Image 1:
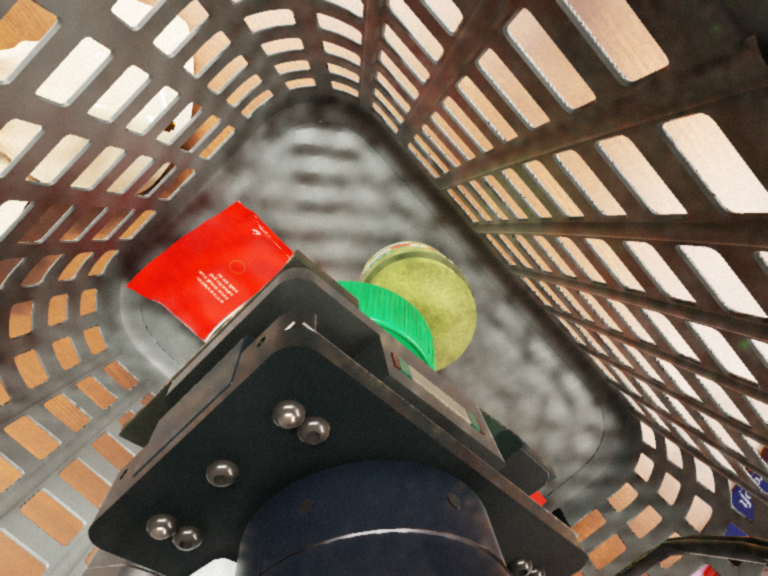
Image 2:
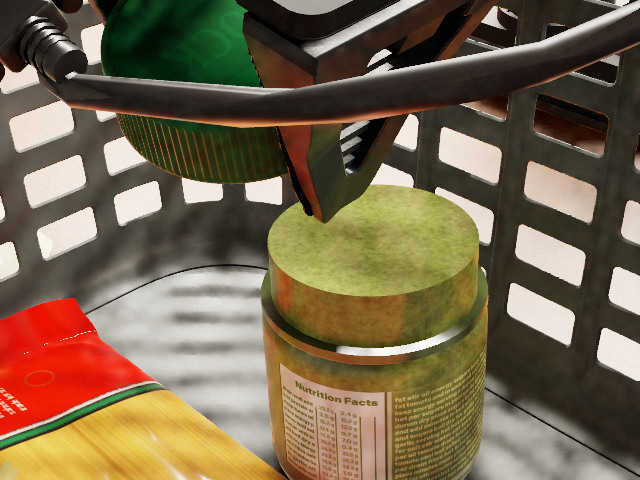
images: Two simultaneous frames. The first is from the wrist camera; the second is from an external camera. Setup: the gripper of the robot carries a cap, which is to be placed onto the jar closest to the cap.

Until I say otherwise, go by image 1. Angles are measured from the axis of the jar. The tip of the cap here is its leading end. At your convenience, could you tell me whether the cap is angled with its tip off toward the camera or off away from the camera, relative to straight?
Toward
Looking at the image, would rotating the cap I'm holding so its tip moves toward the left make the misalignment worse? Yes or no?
No
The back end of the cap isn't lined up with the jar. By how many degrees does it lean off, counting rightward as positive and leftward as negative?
-6°
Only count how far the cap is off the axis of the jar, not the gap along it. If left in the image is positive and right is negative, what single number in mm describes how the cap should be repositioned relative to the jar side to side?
-32.6 mm
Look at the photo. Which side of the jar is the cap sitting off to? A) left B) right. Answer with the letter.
A
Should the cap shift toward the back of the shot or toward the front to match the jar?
Toward the back
